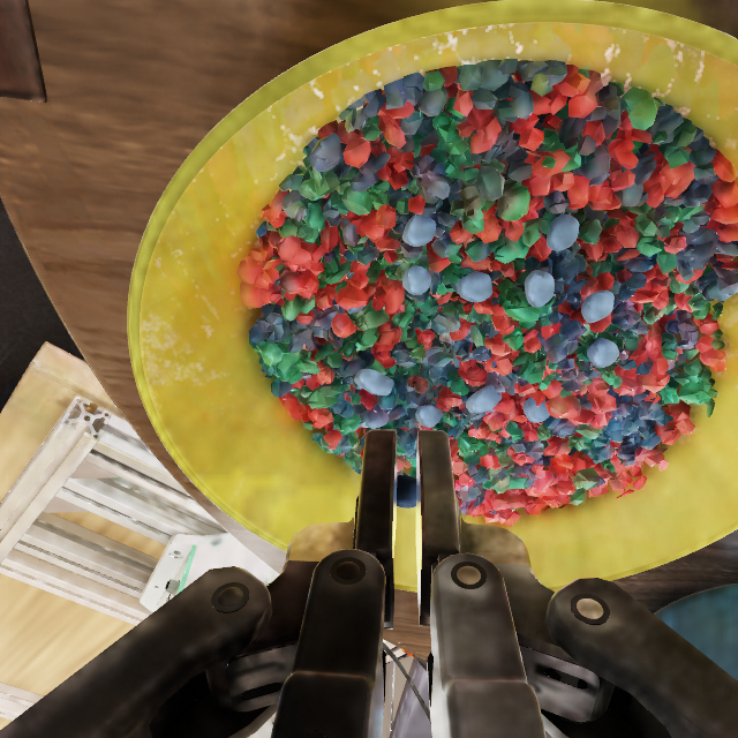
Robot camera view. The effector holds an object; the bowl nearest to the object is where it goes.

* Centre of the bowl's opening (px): (488, 406)
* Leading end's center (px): (405, 483)
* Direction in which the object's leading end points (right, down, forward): [0.06, -0.66, 0.75]
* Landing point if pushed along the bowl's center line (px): (407, 430)
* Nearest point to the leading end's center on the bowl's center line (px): (494, 459)
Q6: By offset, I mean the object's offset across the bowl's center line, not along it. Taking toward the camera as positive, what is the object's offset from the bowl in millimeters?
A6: -7.7 mm
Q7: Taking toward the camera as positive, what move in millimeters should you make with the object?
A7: 7.7 mm
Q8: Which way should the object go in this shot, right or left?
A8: It should go right.
